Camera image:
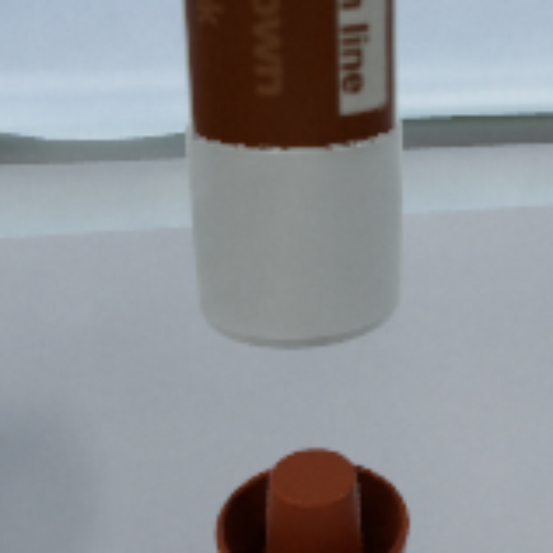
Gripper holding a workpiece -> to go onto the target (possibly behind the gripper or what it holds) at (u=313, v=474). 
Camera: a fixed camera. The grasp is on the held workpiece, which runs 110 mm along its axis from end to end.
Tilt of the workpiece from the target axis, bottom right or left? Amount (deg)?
right, 1 degree
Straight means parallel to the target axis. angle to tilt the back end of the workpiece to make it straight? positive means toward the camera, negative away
+5°
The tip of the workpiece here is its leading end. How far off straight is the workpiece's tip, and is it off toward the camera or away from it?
5°, toward the camera
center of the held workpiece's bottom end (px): [302, 306]
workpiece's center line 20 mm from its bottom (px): [293, 83]
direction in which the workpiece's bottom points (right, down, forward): [-0.02, 0.95, 0.32]
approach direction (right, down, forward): [-0.05, 0.92, 0.39]
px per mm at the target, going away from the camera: 6.8
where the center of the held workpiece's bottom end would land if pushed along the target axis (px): [306, 474]
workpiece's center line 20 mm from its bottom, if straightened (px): [298, 88]
